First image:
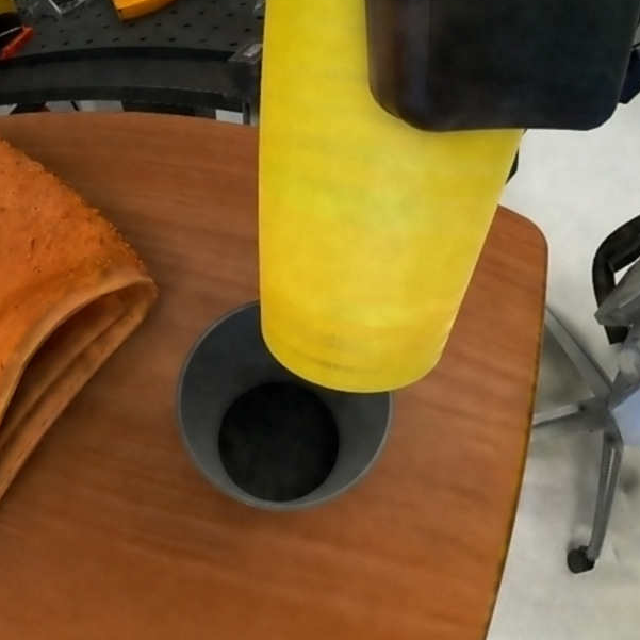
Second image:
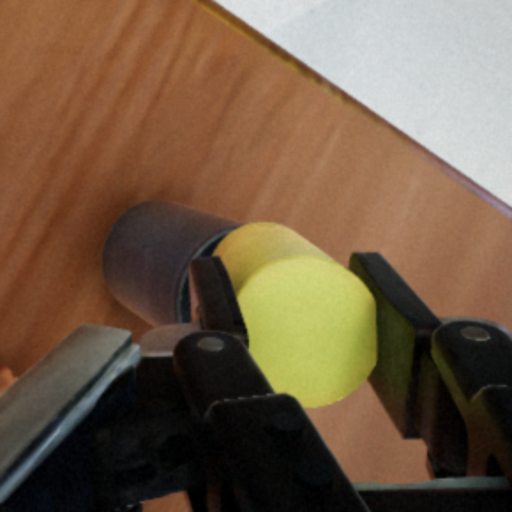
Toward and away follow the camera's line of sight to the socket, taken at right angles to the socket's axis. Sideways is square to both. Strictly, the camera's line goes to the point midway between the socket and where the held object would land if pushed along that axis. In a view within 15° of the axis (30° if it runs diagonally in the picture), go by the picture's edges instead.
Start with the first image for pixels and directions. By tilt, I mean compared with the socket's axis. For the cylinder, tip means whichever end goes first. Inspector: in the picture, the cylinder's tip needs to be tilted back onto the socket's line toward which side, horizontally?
Left

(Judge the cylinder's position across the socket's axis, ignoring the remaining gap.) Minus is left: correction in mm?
-6.9 mm

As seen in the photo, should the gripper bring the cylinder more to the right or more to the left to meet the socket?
It should bring it more to the left.

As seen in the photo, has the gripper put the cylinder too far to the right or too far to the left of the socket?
It has put it too far to the right.

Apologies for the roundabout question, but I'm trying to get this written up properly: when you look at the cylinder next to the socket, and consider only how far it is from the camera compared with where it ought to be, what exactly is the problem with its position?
It's too far from the camera

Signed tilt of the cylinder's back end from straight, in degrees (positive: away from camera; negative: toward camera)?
+23.7°
